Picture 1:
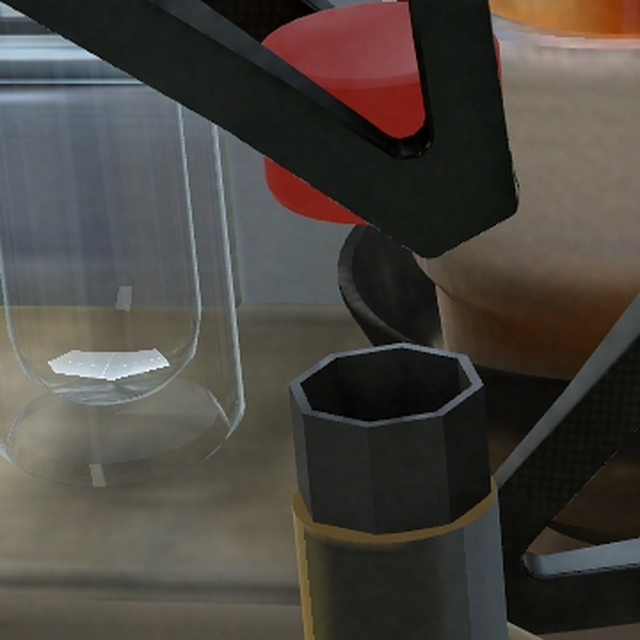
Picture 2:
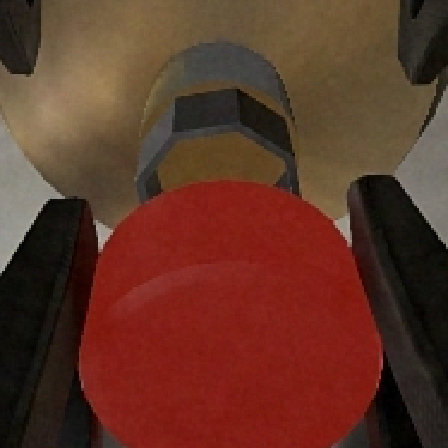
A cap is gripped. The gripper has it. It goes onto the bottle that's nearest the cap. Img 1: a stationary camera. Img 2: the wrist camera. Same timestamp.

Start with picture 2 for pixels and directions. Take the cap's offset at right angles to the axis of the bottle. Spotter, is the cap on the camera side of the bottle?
Yes
